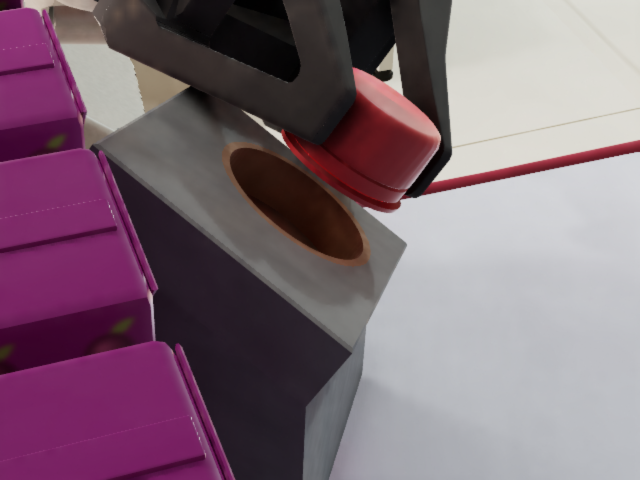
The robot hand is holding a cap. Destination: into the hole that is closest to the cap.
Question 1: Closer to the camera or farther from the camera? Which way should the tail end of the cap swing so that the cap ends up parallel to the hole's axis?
closer

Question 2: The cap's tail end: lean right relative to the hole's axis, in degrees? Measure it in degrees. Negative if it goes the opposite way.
-3

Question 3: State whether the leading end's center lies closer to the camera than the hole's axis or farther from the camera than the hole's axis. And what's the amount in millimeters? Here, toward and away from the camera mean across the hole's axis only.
closer, 0.1 mm

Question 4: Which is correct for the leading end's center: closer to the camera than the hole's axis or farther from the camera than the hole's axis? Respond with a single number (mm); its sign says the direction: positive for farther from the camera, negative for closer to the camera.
-0.1
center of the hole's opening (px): (297, 202)
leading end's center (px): (338, 170)
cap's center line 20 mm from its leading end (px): (388, 101)
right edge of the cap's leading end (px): (395, 212)
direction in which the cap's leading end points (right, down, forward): [-0.56, 0.77, 0.31]
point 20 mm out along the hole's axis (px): (348, 138)

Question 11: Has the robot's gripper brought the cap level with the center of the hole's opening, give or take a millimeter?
no
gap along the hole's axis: 12.6 mm
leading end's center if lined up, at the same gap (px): (329, 162)
